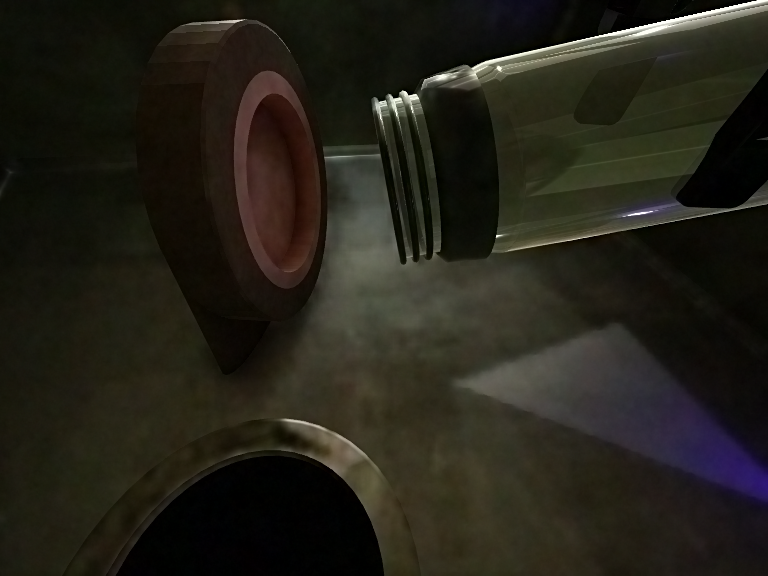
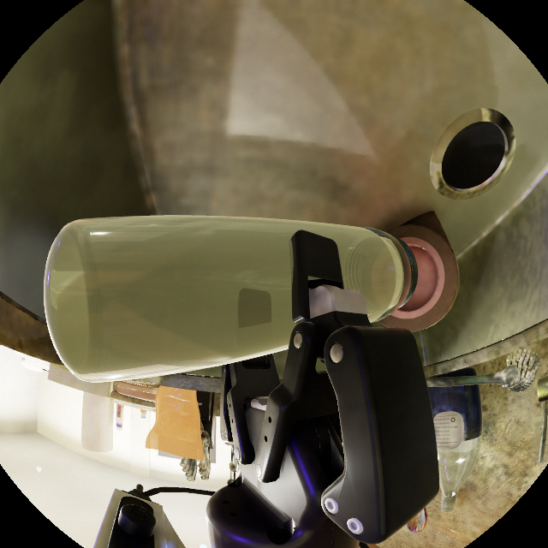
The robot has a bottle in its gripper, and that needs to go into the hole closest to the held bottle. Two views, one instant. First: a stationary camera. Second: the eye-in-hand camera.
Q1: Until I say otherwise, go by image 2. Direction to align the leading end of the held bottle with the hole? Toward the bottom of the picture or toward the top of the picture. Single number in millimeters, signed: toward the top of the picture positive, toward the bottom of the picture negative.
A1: 2

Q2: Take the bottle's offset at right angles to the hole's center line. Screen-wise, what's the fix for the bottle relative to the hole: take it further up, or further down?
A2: Take it further up on the screen.

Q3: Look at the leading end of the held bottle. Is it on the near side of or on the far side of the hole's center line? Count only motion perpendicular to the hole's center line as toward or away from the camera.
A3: far side

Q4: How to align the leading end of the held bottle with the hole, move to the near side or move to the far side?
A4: near side

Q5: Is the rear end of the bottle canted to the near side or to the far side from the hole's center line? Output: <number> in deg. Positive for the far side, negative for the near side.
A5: 5

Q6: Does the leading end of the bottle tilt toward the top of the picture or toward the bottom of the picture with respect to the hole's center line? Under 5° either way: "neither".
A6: up

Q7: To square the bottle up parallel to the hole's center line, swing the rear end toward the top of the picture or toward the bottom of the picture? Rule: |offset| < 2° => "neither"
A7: up
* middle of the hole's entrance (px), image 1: (290, 189)
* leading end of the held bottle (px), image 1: (386, 187)
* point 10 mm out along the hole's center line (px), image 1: (315, 189)
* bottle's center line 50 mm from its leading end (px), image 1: (514, 161)
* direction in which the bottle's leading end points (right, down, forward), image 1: [-0.98, 0.18, 0.06]
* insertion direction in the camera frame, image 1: [-0.99, -0.04, 0.11]
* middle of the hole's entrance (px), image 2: (405, 277)
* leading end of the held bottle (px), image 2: (385, 272)
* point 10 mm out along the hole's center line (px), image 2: (402, 276)
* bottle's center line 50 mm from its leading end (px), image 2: (345, 277)
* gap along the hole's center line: 37 mm
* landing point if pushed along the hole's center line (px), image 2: (400, 277)
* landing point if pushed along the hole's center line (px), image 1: (296, 187)

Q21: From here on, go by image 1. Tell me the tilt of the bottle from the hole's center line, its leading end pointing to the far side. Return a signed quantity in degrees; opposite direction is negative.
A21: -6

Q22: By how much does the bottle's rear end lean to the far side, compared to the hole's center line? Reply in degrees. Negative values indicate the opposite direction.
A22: 6

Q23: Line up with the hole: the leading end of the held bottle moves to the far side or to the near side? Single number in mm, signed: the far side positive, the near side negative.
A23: -6
